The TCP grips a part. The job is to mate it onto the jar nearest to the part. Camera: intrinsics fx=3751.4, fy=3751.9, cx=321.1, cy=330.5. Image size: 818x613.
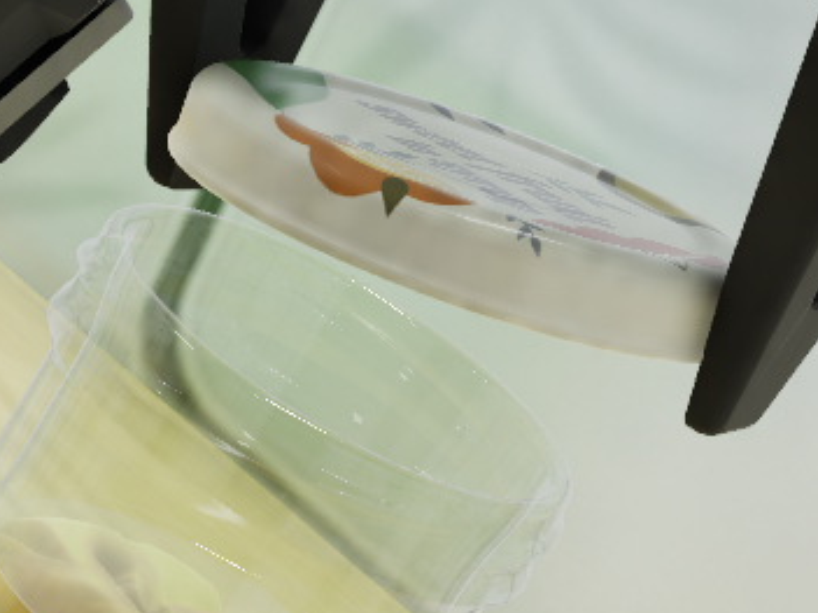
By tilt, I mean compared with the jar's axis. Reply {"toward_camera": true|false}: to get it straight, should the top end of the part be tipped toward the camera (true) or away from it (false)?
{"toward_camera": true}
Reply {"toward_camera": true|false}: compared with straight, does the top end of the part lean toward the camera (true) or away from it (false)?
{"toward_camera": false}
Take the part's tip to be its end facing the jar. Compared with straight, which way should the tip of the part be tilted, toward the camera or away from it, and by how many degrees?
Away from the camera, 4.1°
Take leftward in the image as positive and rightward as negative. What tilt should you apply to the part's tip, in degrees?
11.2°
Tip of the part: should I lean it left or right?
Left.
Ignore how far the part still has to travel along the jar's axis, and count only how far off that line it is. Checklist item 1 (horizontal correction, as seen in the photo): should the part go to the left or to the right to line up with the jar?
Left
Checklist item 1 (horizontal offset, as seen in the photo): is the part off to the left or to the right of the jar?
Right
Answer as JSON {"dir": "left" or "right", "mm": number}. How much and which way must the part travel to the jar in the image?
{"dir": "left", "mm": 4}
